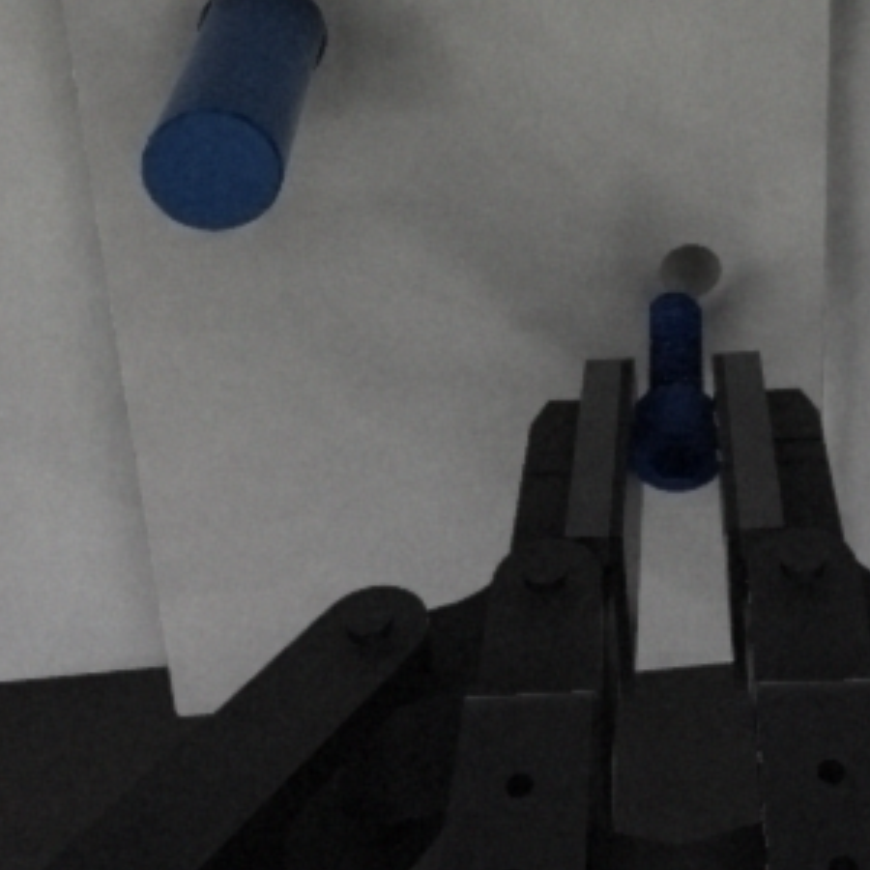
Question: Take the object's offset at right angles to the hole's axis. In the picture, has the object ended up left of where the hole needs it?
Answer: Yes

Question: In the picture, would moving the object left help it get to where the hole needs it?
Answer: No

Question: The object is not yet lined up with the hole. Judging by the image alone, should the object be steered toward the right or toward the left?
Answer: Toward the right

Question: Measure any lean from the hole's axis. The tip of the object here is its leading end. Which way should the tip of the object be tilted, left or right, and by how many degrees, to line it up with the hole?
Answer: Left, 8.0 degrees

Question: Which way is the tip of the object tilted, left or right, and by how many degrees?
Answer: Right, 8.0 degrees

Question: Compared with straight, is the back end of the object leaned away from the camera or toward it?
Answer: Away from the camera

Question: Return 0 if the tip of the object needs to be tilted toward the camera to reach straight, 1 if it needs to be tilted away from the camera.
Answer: 1

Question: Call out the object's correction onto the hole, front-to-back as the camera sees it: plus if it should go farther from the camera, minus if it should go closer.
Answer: -4.9 mm

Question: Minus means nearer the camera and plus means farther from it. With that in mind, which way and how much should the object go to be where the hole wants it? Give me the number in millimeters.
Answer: -4.9 mm
